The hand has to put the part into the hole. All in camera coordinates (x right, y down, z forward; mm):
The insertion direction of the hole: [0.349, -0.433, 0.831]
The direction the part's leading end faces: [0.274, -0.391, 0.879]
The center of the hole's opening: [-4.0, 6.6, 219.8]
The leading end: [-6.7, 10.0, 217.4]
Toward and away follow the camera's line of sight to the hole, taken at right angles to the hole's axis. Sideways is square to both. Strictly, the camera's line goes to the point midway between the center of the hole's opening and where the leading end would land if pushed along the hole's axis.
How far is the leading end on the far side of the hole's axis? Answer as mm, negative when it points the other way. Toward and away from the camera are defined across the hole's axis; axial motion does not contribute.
2

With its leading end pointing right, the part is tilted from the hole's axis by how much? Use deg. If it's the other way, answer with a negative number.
-2

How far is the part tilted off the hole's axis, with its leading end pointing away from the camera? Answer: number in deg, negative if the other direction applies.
5
